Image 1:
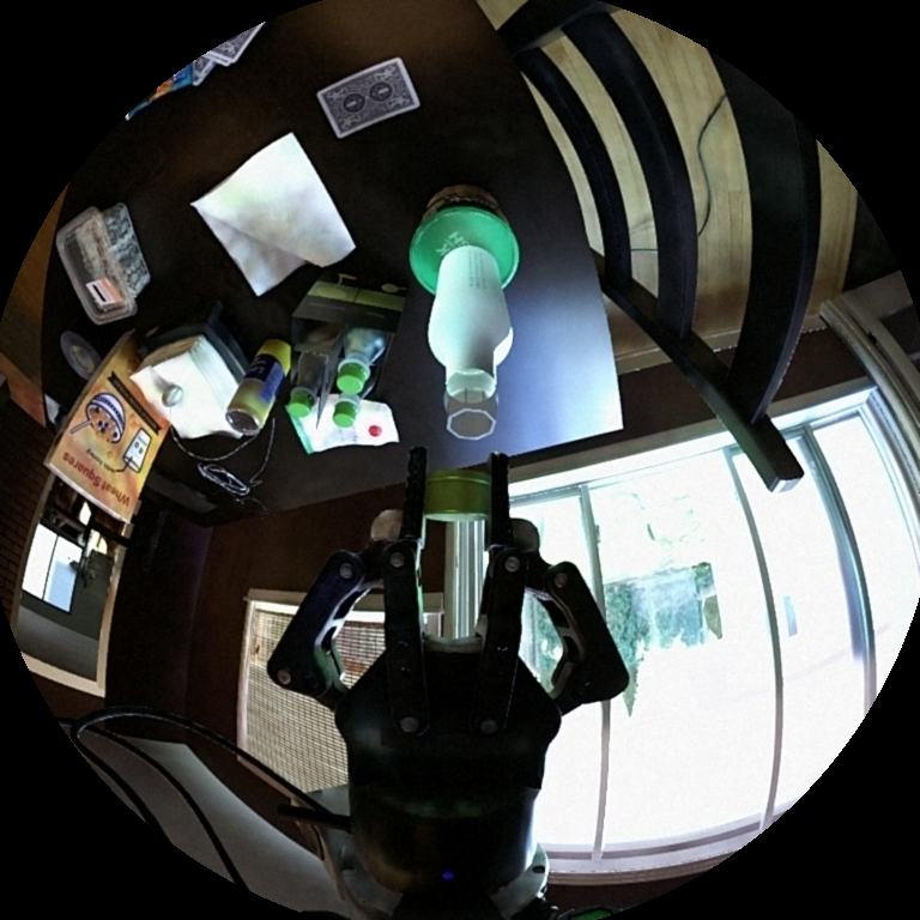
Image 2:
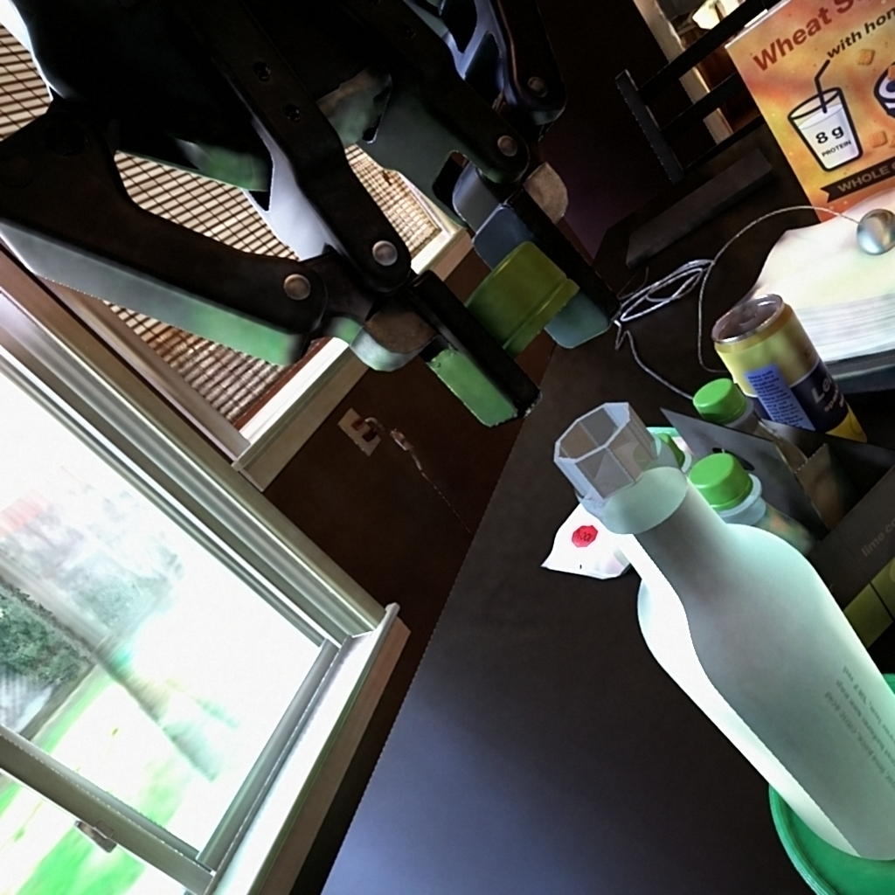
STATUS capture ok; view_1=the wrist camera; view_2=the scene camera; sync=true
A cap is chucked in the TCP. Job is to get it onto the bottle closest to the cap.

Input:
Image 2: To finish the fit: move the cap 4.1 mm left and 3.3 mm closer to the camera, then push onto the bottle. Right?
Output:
No. Tilt the cap's tail end 9° right and 14° closer to the camera, pivoting on its leading end. Then make that move, and guide it straight on.
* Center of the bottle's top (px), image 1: (471,425)
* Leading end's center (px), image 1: (458,478)
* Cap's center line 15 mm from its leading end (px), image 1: (456,515)
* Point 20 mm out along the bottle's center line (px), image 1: (471,463)
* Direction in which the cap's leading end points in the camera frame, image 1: [0.03, -0.96, 0.28]
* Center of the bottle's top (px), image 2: (590,432)
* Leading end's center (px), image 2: (537,333)
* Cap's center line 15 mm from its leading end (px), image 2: (490,288)
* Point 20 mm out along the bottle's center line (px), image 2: (542,369)
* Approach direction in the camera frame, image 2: [0.63, 0.71, 0.30]
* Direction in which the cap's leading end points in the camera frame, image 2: [0.73, 0.68, 0.04]
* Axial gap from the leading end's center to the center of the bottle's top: 26.8 mm
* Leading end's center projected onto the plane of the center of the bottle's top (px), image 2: (600,417)
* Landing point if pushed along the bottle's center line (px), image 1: (459,425)
